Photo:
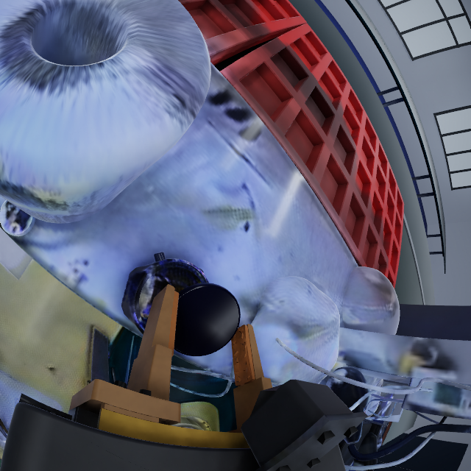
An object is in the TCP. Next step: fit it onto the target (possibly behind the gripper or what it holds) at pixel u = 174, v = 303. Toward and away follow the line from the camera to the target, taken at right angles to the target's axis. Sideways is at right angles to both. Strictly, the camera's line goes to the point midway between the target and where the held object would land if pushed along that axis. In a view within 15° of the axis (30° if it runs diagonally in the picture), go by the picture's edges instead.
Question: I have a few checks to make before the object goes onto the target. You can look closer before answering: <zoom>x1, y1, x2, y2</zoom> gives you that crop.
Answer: <zoom>130, 250, 290, 410</zoom>
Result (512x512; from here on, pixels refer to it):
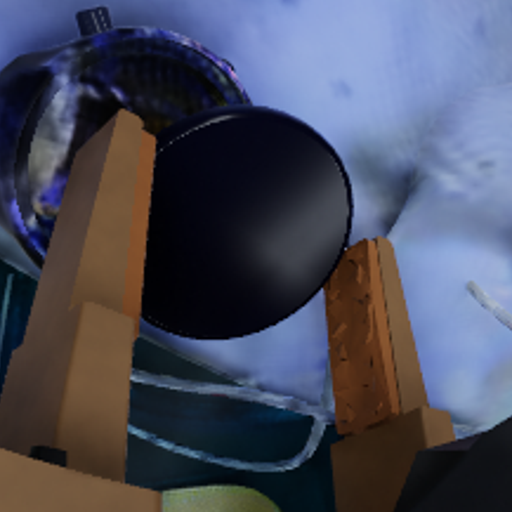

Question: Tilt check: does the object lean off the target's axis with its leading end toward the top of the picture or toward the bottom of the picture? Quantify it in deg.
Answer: up, 16.6°

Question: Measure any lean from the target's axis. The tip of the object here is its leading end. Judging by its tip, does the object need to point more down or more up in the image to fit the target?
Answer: down

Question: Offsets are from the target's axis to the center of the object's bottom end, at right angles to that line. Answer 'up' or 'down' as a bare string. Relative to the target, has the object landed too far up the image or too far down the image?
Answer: down

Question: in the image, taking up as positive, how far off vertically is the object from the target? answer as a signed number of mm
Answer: -2.8 mm

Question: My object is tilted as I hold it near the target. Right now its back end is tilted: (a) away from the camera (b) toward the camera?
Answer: b

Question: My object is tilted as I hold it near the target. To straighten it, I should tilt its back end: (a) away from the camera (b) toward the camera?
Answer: a

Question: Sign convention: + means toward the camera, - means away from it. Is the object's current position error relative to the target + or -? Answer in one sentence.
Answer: The error is -.
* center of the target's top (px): (141, 170)
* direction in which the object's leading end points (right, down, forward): [-0.44, -0.14, 0.89]
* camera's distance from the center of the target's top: 13.3 cm
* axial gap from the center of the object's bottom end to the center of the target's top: 7.8 mm
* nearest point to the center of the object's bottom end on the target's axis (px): (161, 178)
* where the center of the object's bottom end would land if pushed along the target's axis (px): (208, 217)
